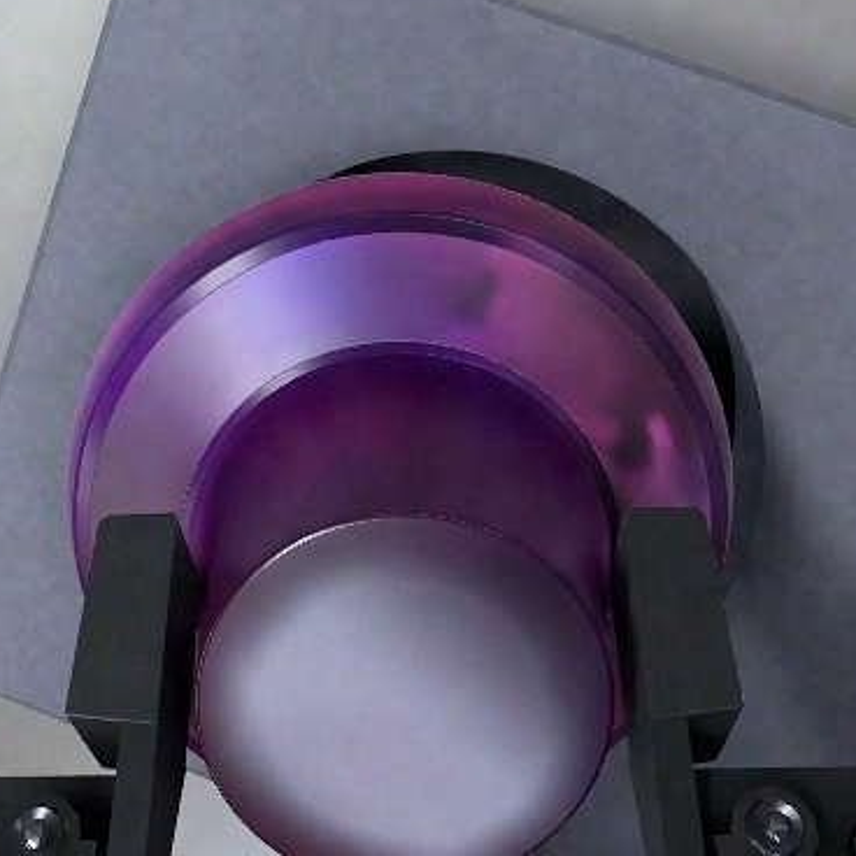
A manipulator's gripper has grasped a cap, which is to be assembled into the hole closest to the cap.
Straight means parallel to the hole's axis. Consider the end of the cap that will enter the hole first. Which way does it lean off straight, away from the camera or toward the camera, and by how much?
Toward the camera, 2°

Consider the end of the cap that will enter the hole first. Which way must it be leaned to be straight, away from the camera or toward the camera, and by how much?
Away from the camera, 2°

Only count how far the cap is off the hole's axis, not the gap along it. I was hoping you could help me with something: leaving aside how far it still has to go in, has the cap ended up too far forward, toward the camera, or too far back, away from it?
back

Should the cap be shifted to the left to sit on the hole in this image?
No

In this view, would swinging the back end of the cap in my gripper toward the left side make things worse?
No

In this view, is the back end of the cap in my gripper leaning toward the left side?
No
